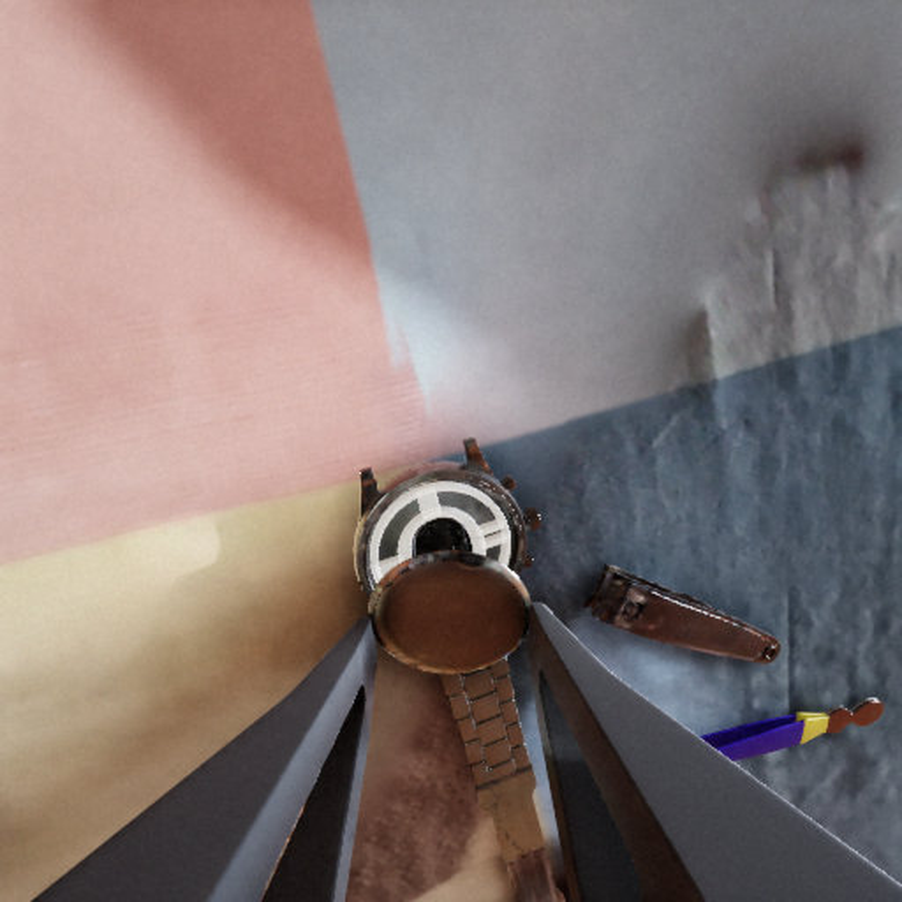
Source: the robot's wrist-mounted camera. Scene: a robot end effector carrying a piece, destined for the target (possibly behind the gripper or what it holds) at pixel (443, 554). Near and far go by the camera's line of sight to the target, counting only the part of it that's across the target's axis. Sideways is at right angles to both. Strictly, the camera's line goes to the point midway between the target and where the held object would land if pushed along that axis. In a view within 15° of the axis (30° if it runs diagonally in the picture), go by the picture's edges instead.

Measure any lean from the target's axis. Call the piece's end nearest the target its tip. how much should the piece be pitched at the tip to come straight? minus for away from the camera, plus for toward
-8°

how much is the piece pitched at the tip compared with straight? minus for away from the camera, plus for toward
+8°

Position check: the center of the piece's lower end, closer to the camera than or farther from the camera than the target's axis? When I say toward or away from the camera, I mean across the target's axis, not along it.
Farther

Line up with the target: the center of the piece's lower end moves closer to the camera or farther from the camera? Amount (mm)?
Closer, 11.8 mm

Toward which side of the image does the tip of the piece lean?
Right

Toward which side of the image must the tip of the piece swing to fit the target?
Left

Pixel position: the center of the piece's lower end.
[450, 613]

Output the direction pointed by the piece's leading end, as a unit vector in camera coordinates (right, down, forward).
[0.00, -0.43, 0.90]

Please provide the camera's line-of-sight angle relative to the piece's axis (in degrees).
46 deg

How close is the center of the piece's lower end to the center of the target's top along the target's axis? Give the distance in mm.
6.4 mm

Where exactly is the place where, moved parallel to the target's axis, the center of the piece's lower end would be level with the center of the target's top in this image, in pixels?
[444, 599]
